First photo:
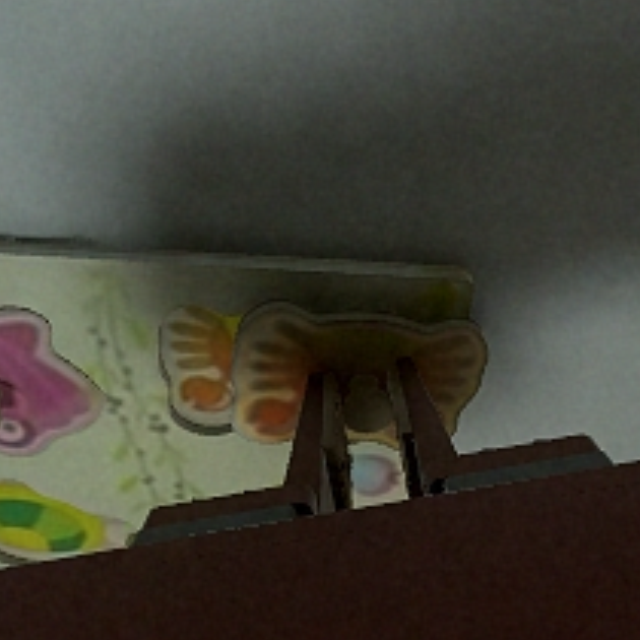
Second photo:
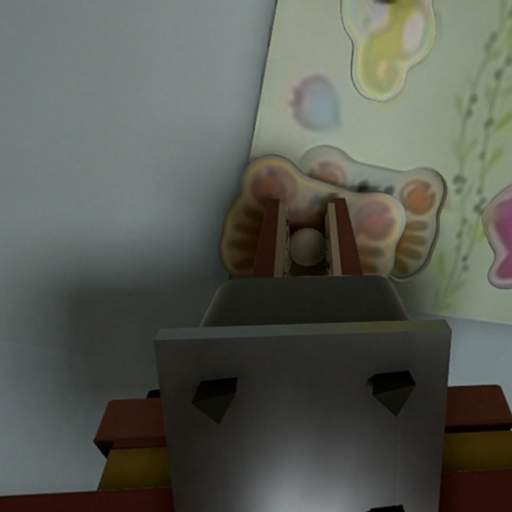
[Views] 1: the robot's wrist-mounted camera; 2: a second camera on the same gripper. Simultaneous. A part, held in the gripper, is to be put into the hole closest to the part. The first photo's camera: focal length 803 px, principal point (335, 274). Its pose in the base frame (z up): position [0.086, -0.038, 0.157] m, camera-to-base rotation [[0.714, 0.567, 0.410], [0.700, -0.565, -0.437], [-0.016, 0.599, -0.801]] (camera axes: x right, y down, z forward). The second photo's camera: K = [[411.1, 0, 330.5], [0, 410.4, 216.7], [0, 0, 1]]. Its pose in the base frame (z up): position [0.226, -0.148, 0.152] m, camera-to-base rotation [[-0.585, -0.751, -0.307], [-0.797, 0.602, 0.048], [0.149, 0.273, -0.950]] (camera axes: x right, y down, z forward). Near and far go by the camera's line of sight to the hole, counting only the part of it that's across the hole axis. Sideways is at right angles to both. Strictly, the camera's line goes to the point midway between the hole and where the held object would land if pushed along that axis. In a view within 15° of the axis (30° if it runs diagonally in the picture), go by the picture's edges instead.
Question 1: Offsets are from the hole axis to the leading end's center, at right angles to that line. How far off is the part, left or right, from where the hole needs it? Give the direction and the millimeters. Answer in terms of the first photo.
19 mm right
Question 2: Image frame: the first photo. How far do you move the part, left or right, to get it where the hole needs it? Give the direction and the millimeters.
19 mm left
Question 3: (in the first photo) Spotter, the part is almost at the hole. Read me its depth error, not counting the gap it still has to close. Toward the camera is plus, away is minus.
+8 mm
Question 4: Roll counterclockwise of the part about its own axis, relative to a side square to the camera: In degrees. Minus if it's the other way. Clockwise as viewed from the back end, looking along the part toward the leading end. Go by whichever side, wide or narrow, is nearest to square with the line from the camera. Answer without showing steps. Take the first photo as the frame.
-17
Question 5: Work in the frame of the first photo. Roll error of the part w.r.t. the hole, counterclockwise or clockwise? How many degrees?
Clockwise, 6°
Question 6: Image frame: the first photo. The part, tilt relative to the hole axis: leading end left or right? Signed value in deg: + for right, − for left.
-5
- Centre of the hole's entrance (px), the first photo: (278, 380)
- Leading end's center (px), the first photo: (354, 376)
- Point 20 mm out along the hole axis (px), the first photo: (272, 441)
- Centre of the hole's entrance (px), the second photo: (365, 216)
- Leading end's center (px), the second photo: (313, 233)
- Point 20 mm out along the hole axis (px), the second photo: (380, 233)
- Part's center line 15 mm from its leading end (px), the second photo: (314, 247)
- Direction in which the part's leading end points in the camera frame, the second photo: [-0.06, -0.24, 0.97]
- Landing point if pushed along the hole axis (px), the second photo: (311, 229)
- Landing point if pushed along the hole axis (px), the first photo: (354, 361)
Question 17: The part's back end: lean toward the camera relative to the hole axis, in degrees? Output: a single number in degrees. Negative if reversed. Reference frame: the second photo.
+4
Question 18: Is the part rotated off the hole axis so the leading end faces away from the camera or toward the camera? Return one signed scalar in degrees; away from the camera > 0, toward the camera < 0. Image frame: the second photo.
+4
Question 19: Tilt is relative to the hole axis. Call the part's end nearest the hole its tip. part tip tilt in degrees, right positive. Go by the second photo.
4
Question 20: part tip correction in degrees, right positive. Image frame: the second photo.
-4
